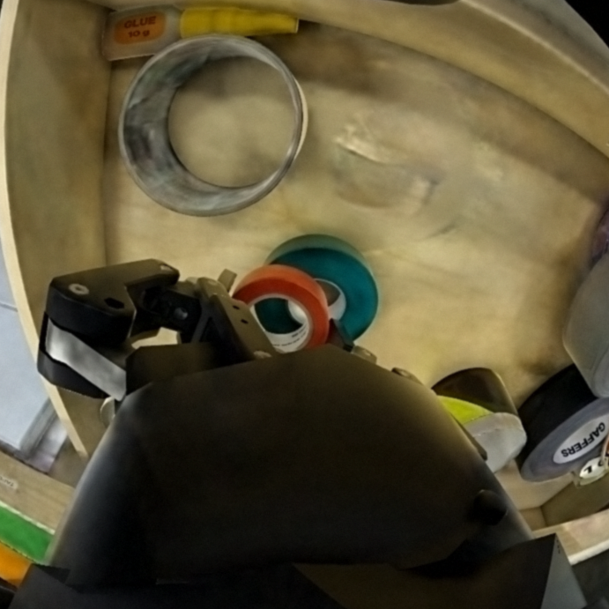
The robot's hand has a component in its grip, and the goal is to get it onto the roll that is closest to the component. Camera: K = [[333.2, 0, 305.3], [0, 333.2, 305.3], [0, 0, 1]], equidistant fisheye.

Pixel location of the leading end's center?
(279, 309)

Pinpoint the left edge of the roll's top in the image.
(252, 298)

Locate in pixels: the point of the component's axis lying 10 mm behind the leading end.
(277, 318)

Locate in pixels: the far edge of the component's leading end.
(276, 348)

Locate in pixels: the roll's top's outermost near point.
(323, 246)

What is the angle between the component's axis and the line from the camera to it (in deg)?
28.6

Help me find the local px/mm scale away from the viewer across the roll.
1.5

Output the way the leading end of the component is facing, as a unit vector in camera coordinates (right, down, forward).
[0.01, -0.46, 0.89]

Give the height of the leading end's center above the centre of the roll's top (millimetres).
10.8

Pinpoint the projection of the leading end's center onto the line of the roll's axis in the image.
(315, 316)

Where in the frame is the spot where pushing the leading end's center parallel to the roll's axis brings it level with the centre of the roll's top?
(281, 298)

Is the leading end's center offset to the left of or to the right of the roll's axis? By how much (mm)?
20.3 mm left

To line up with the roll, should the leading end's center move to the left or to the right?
right

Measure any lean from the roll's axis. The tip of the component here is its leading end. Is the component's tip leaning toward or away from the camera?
It's leaning away from the camera.

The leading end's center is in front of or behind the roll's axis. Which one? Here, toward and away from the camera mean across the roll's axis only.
in front

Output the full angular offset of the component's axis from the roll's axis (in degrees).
5.8
